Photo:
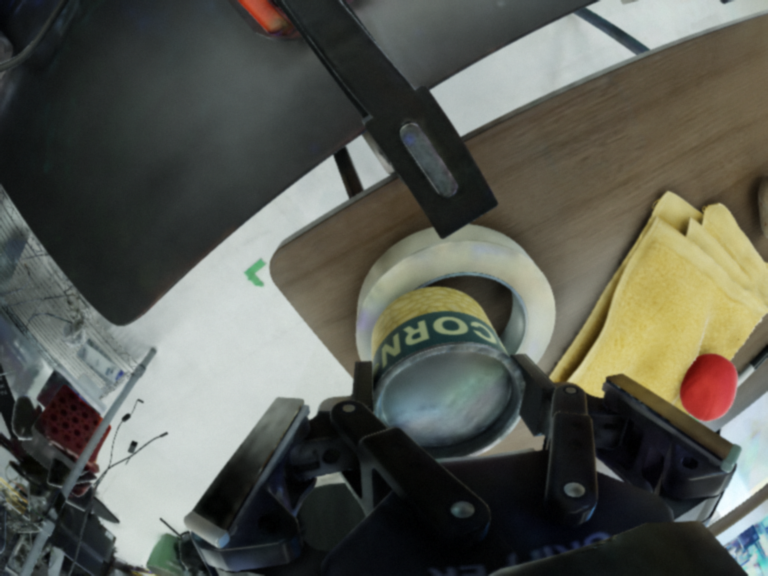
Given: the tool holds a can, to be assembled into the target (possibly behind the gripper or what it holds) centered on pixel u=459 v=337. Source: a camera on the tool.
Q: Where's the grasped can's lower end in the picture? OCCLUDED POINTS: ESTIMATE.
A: (431, 341)
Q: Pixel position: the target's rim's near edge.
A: (445, 277)
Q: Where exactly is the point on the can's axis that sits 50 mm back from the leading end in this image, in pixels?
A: (447, 403)
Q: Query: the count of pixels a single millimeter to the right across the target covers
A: 1.8
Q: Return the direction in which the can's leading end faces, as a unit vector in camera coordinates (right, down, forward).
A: [-0.03, -0.40, 0.92]
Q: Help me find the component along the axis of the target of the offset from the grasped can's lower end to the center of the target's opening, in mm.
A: 4.8 mm
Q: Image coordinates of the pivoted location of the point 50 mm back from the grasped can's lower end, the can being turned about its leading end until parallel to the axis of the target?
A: (445, 410)
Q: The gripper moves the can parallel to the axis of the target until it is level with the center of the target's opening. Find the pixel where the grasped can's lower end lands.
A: (430, 336)
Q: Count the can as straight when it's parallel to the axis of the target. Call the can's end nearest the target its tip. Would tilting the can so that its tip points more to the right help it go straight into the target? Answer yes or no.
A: yes
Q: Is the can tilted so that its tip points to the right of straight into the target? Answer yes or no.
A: no
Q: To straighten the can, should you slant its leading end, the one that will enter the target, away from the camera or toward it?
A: toward
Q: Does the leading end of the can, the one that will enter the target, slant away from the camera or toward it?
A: away
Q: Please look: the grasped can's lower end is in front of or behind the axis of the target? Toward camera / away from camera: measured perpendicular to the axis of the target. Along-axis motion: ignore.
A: in front
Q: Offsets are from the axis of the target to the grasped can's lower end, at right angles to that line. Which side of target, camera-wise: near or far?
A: Near.
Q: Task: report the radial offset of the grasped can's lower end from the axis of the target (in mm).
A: 16.4 mm
